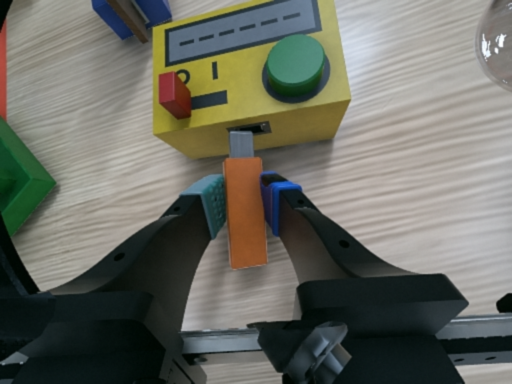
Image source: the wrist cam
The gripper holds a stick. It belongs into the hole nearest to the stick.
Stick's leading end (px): [240, 132]
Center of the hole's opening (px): [249, 130]
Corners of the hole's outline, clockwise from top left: [235, 129], [261, 125], [263, 131], [239, 135]
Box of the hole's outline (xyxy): [235, 125, 263, 135]
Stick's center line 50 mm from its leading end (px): [246, 225]
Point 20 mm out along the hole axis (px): [252, 163]
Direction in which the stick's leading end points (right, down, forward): [-0.06, -1.00, -0.05]
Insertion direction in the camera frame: [-0.09, -0.98, 0.17]
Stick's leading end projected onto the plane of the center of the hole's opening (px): [239, 124]
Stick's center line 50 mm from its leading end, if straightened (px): [247, 227]
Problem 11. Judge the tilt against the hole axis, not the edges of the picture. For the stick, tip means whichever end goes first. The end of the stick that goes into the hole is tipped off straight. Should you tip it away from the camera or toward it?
away
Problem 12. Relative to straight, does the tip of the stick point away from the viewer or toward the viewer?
toward
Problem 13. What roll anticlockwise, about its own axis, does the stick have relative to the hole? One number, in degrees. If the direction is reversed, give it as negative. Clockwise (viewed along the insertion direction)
-23
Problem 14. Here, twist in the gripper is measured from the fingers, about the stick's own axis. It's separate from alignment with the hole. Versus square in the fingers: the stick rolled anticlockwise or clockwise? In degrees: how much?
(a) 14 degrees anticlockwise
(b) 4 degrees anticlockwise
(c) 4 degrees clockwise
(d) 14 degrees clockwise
d
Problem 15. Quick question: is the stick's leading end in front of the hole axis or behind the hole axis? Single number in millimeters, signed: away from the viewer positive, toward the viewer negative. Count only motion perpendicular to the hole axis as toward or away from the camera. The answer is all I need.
-8.3
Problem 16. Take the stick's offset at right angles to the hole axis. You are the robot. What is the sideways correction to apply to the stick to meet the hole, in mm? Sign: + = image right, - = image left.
+5.3 mm
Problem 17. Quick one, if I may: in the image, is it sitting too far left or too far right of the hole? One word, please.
left
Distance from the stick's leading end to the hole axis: 9.8 mm
